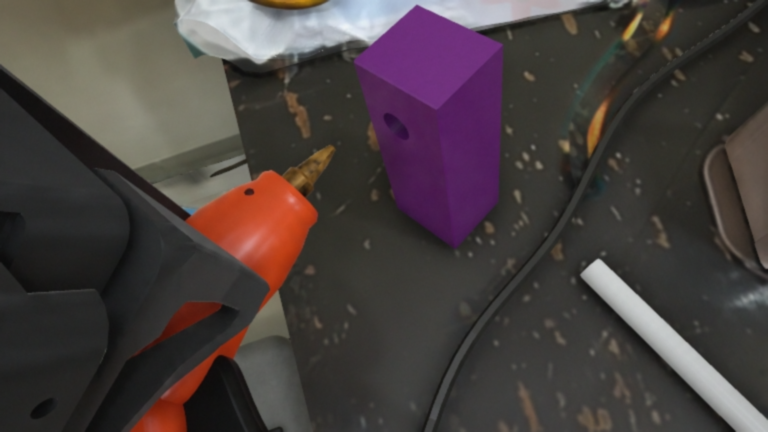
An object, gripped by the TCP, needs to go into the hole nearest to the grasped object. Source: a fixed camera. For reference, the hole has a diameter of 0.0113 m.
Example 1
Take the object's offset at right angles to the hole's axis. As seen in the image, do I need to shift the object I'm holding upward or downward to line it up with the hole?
downward
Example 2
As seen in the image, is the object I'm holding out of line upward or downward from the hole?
upward
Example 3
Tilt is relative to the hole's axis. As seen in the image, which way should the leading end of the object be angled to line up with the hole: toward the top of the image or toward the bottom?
bottom
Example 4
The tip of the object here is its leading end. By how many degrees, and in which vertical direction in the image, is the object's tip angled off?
2° up
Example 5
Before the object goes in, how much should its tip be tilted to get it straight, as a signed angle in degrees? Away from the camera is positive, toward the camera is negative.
+3°
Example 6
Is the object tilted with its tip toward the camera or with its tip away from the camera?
It's tilted 3° with its tip toward the camera.
